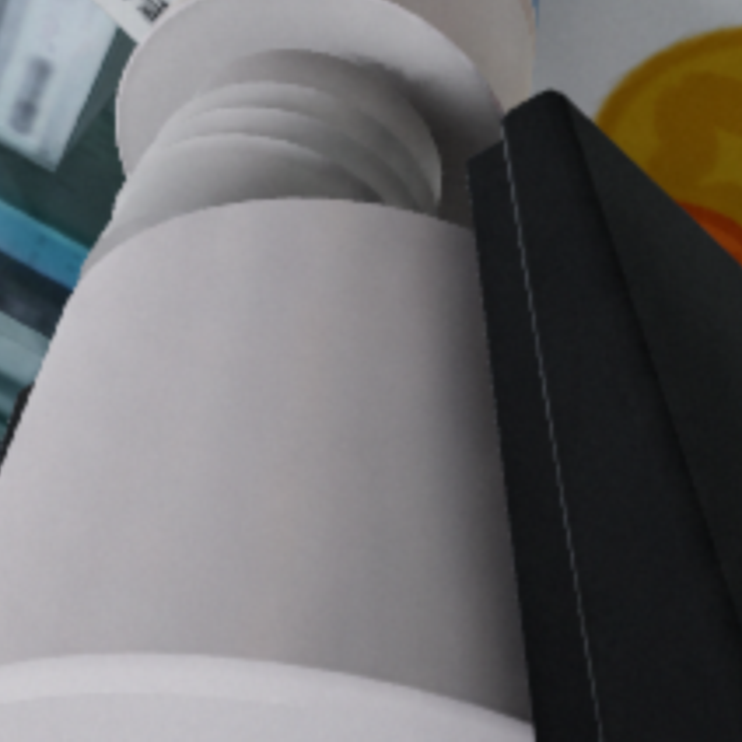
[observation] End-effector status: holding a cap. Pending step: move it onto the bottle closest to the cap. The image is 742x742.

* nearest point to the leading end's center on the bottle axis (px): (216, 381)
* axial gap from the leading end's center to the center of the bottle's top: 3.8 mm
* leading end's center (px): (335, 398)
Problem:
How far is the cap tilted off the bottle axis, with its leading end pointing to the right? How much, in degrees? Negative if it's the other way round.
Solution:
-9
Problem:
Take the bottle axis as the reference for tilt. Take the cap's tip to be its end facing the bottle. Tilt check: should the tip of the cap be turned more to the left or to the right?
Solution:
right
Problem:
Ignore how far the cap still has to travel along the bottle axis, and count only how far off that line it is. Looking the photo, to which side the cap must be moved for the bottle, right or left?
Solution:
Left
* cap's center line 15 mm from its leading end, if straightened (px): (278, 597)
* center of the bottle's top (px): (232, 344)
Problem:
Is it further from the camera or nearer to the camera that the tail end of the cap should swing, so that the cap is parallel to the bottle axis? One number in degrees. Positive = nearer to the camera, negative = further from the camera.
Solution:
+4
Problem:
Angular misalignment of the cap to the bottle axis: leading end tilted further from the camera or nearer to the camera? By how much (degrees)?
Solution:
4 deg nearer
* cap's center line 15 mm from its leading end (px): (310, 617)
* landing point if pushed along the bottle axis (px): (346, 359)
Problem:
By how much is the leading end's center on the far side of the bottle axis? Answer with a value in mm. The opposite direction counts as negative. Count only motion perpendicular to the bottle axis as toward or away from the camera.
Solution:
-2.9
